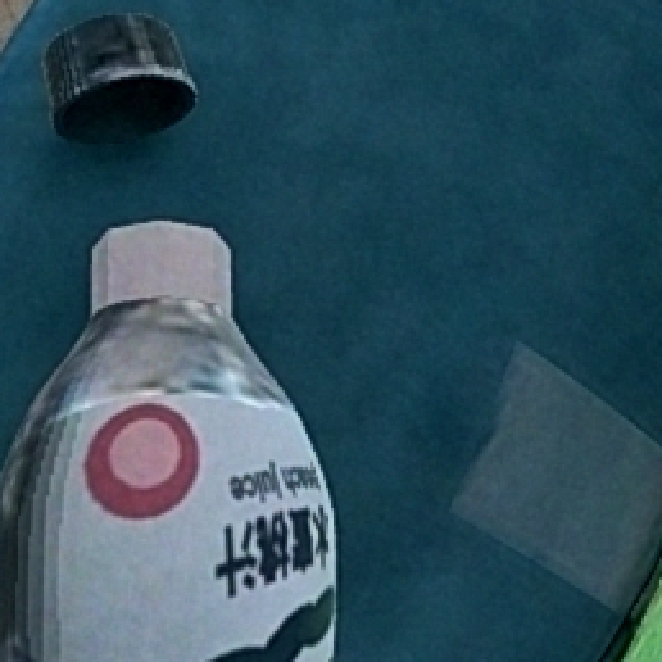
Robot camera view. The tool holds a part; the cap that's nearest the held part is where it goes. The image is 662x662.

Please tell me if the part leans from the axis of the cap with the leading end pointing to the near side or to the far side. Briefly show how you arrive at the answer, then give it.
If it were straight, the part would be seen about 73° from end-on
It's seen about 67° from end-on
Its back end leans 73 - 67 = 6° to the near side, so its leading end points to the far side
Answer: far side
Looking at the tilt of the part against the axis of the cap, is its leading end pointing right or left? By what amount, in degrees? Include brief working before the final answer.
Leading end at [161, 248]
50 mm back along its center line: [162, 488]
If it were straight, that would be at [213, 483]
The difference has a component of 50.2 px left
At about 5.02 px/mm, that's 50.2 / 5.02 = 10.0 mm
Its back end leans asin(10.0 / 50) = 12° that way, so its leading end points right
Answer: 12 degrees right
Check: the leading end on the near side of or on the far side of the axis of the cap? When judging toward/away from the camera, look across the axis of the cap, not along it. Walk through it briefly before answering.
Leading end at [161, 248], cap at [125, 112]
Gap along the axis ≈ 37.4 mm
Pushed straight in, it lands at [122, 96]
Its miss has a component of 15.6 px to the near side
Scale that way ≈ 2.02 px/mm
Offset = 15.6 / 2.02 = 7.7 mm
Answer: near side
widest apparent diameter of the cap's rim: 130 px
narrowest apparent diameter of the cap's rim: 57 px
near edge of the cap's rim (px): [117, 82]
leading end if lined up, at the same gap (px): [162, 258]
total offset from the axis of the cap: 7.7 mm
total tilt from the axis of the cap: 13 degrees
